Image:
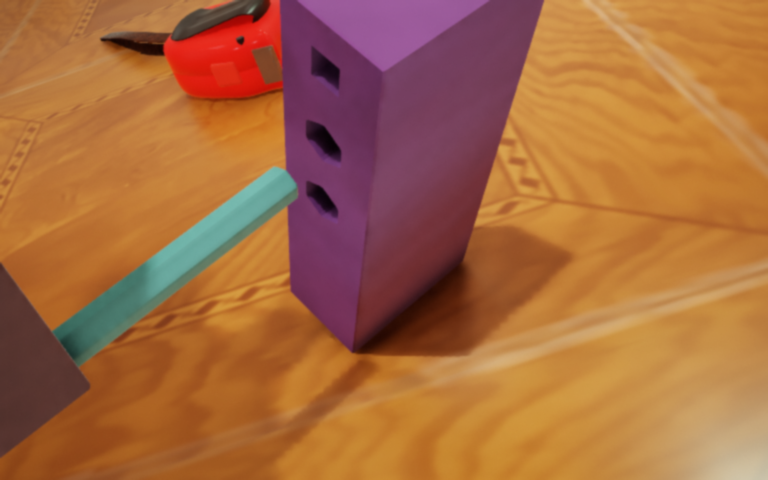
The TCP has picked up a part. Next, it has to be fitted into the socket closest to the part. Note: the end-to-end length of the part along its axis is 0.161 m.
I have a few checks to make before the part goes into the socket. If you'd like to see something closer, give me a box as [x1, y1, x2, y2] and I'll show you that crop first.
[200, 80, 430, 310]
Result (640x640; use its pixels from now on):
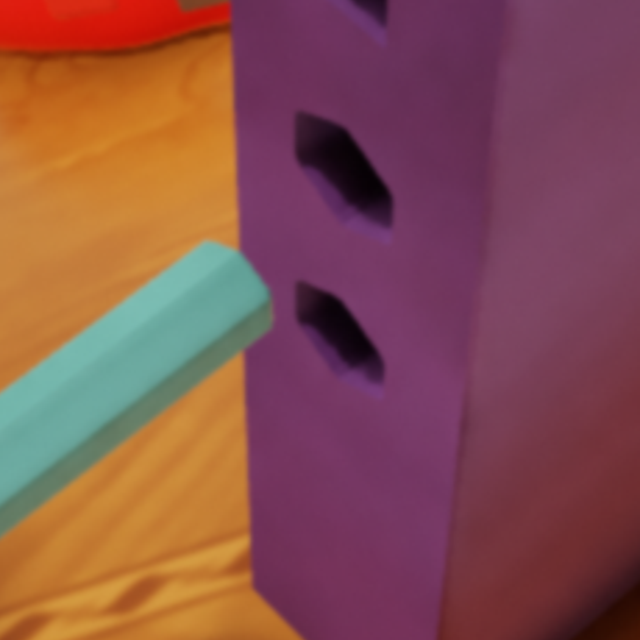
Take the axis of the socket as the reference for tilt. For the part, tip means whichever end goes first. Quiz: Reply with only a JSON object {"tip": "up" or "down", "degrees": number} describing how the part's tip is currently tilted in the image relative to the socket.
{"tip": "up", "degrees": 2}
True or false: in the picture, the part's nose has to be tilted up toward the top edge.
False
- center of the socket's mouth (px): (343, 177)
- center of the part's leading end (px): (242, 281)
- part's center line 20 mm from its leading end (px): (51, 426)
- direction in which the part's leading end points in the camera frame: [0.70, -0.59, 0.40]
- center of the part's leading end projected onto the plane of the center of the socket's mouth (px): (357, 200)
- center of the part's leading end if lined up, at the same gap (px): (228, 257)
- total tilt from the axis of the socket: 2°
